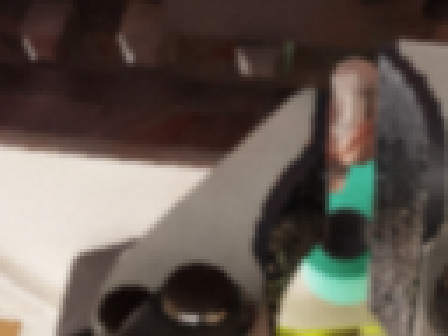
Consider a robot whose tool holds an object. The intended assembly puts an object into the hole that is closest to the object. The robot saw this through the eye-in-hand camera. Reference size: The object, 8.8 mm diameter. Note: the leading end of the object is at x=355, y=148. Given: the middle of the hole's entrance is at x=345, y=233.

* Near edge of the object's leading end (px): x=355, y=169
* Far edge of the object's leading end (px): x=354, y=128
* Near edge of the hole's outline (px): x=345, y=257
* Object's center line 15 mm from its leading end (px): x=356, y=93
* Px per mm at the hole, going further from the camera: 4.3
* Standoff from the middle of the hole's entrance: 34 mm
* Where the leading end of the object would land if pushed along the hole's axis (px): x=354, y=226
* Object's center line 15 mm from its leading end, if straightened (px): x=355, y=101

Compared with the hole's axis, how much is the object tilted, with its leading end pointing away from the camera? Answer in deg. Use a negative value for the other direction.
-6

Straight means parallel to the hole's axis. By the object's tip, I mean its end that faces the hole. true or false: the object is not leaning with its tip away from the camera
true

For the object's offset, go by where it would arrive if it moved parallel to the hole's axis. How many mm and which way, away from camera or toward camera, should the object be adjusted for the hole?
2 mm toward the camera.

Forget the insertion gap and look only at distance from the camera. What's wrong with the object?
Too far from the camera.
